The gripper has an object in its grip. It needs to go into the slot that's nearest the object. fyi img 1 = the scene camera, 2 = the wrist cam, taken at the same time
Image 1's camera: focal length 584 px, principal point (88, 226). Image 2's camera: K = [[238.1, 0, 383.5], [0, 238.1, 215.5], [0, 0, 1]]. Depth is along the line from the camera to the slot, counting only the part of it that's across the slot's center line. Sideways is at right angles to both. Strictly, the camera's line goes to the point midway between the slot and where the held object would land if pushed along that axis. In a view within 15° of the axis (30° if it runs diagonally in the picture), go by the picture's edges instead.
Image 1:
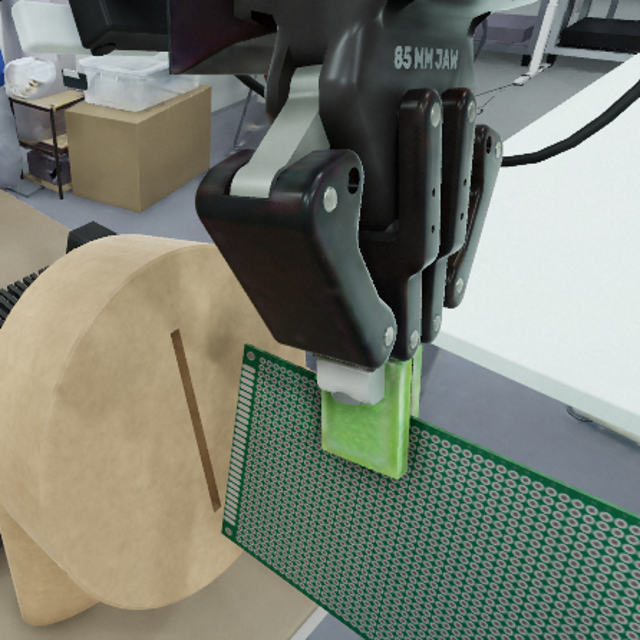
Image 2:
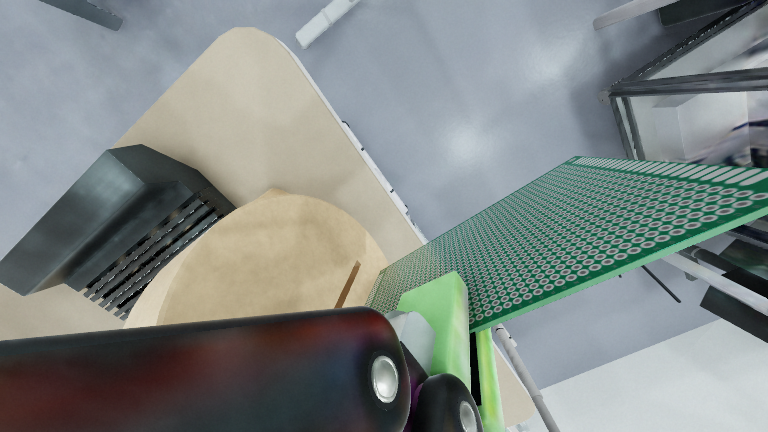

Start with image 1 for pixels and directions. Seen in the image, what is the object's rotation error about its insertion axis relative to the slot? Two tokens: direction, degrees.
clockwise 13

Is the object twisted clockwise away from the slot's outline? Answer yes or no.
Yes

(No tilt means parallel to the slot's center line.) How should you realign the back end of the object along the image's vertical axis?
Tilt it up

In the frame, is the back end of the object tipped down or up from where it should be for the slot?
down

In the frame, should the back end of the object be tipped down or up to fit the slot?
up

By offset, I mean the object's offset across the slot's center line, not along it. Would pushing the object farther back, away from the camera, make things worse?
No

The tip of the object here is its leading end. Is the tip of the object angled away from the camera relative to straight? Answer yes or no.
no

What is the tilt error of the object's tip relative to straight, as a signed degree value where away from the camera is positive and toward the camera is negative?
-11°

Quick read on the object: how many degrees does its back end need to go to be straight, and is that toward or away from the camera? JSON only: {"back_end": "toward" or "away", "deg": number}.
{"back_end": "toward", "deg": 11}
